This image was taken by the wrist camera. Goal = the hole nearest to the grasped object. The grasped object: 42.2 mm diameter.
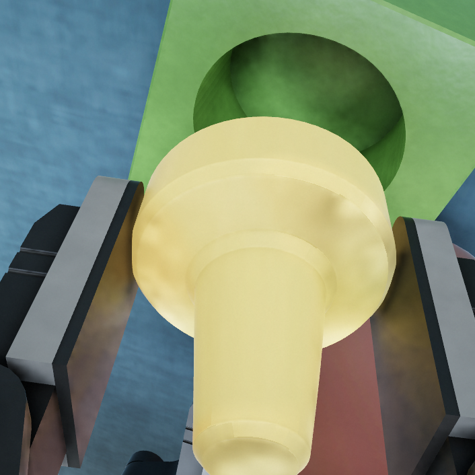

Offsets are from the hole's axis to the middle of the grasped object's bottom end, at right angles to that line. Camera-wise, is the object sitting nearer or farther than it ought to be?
farther

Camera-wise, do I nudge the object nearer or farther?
nearer

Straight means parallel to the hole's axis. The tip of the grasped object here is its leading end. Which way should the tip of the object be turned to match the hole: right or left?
Right

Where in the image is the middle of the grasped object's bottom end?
(264,219)

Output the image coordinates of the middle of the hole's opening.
(295,137)

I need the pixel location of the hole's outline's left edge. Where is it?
(195,98)

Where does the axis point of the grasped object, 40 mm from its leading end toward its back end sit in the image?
(249,431)

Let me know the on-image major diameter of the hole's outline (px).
215 px

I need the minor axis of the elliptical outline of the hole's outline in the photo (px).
185 px

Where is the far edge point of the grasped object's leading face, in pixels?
(234,296)

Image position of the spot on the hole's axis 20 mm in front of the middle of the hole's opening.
(272,195)

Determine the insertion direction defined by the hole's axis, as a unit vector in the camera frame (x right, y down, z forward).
[0.26, -0.61, 0.74]

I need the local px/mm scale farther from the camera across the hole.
4.2

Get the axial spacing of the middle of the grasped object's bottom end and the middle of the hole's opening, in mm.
25 mm

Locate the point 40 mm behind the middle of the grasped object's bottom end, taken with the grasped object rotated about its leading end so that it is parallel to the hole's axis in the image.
(185,418)

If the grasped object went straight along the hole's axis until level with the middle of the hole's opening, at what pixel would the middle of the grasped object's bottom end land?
(294,144)

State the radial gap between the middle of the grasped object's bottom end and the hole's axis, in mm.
2 mm
